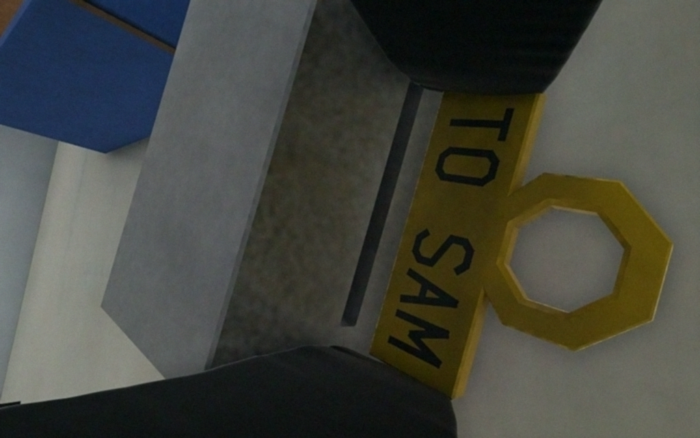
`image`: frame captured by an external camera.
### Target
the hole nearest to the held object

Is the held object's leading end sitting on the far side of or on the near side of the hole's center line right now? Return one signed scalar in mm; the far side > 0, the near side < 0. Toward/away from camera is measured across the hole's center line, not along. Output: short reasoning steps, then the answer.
Leading end at (411, 221), hole at (383, 201)
Gap along the axis ≈ 7.5 mm
Pushed straight in, it lands at (379, 213)
Its miss has a component of 1.0 px to the near side
Scale that way ≈ 3.07 px/mm
Offset = 1.0 / 3.07 = 0.3 mm
Answer: -0.3
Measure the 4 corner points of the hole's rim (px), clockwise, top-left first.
(412, 70), (425, 82), (355, 326), (339, 326)
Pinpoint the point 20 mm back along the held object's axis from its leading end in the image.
(521, 248)
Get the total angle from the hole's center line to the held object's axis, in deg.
0
